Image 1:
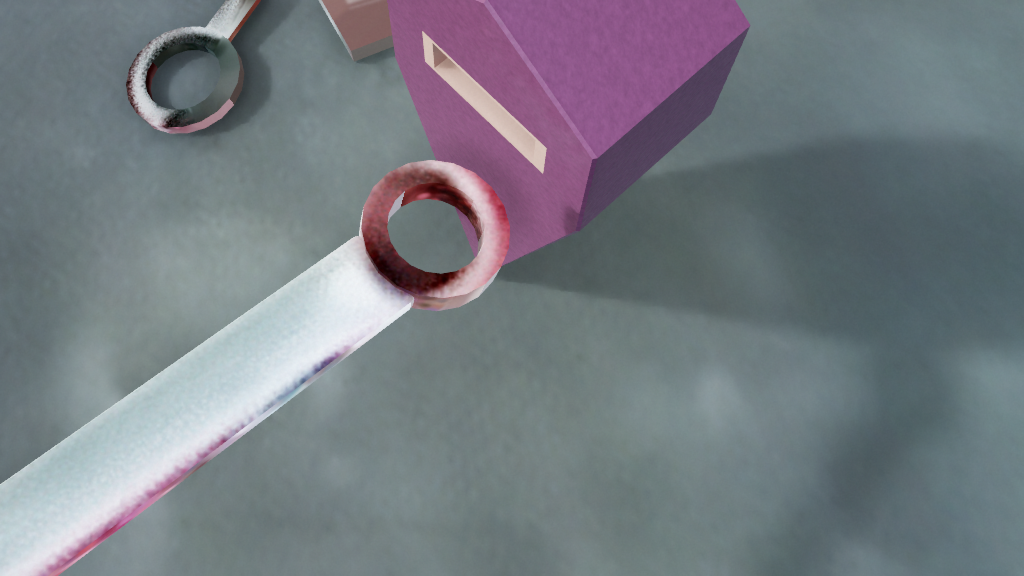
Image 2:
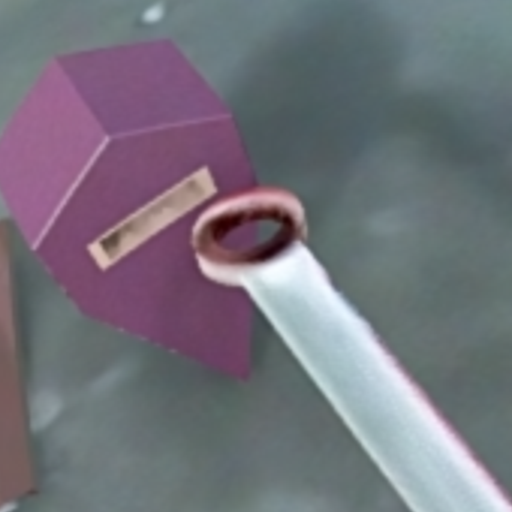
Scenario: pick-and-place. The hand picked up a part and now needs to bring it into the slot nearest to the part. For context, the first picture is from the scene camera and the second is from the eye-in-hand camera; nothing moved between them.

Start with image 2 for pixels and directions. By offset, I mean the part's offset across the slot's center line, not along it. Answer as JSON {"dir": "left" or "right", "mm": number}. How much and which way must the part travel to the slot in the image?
{"dir": "left", "mm": 14.2}
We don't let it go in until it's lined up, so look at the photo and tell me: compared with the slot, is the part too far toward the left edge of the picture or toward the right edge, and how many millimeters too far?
Toward the right edge, 14.2 mm
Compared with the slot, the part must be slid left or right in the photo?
Left
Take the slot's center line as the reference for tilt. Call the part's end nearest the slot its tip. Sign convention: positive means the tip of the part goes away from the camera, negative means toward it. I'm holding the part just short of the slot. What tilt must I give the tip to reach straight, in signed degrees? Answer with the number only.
-9
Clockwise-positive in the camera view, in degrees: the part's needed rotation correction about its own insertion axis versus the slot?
-7°
